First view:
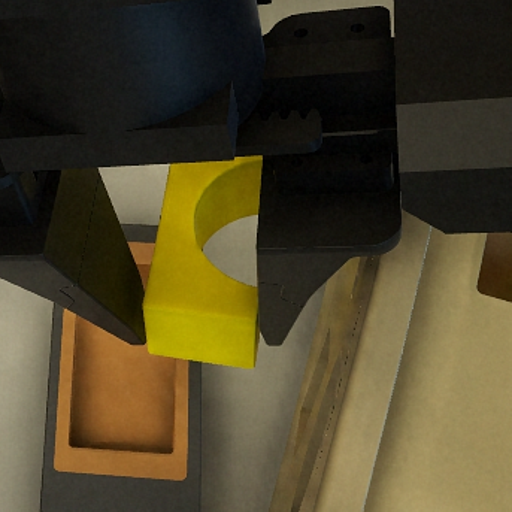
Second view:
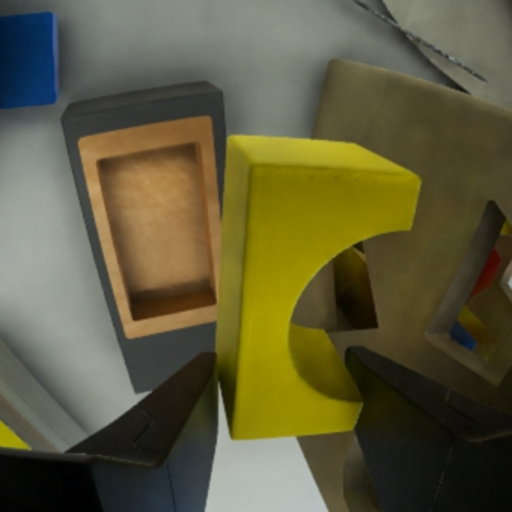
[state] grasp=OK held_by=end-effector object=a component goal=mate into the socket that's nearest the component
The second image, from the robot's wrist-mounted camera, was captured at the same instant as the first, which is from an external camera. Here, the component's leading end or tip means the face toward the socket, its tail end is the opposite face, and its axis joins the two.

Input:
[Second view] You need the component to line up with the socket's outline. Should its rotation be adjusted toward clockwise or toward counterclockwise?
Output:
It should be adjusted toward counterclockwise.

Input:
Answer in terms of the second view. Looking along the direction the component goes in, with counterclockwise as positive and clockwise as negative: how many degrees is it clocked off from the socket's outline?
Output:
-8°

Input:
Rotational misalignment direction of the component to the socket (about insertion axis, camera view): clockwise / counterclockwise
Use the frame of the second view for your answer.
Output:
clockwise

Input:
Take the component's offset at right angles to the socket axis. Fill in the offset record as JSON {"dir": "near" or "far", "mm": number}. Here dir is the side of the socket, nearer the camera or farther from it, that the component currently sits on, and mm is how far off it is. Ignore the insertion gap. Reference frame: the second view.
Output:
{"dir": "near", "mm": 5.4}

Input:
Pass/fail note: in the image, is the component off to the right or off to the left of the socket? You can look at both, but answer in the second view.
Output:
Off to the right

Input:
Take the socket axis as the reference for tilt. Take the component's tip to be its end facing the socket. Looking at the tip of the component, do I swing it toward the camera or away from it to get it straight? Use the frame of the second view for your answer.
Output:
Toward

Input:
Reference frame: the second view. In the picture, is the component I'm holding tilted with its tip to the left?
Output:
No

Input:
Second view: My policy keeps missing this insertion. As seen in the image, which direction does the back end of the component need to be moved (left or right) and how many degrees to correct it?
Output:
Right, 5 degrees
